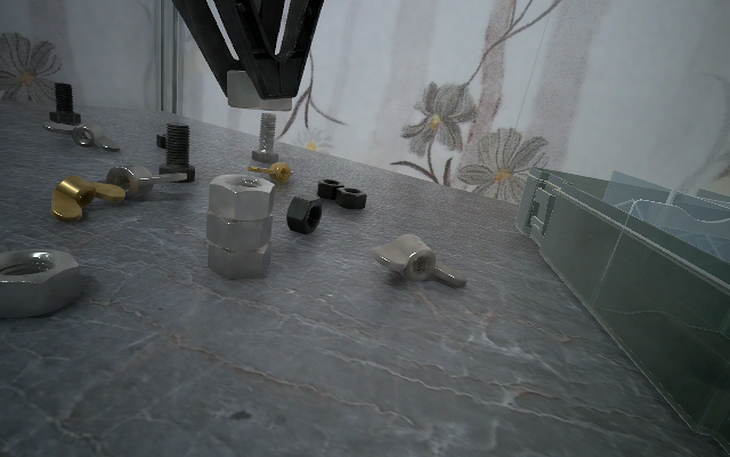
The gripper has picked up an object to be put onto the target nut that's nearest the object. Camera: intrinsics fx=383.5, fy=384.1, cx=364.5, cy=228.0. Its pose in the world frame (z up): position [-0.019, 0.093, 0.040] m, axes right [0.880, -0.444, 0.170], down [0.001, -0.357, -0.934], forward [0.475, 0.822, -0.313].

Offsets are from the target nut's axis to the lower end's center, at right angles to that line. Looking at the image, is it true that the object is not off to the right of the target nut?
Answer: No
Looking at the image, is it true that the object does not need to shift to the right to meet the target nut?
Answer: Yes
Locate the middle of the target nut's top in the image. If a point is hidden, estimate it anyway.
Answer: (244, 181)
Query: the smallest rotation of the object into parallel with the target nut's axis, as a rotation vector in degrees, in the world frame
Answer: [2, 4, 0]
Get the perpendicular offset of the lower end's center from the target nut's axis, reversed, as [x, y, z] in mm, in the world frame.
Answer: [-4.5, -1.3, 0.0]
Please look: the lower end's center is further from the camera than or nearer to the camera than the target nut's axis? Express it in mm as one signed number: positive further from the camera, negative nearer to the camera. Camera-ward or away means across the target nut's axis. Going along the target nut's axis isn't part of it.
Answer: 2.2
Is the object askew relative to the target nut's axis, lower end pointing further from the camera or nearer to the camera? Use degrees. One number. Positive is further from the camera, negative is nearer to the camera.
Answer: -1
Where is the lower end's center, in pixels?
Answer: (260, 108)
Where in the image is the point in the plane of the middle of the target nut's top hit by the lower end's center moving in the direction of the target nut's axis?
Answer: (254, 181)
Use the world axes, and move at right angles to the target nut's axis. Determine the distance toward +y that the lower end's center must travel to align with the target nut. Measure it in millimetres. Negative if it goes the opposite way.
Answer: -1.3
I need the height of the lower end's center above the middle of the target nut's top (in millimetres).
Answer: 29.3 mm
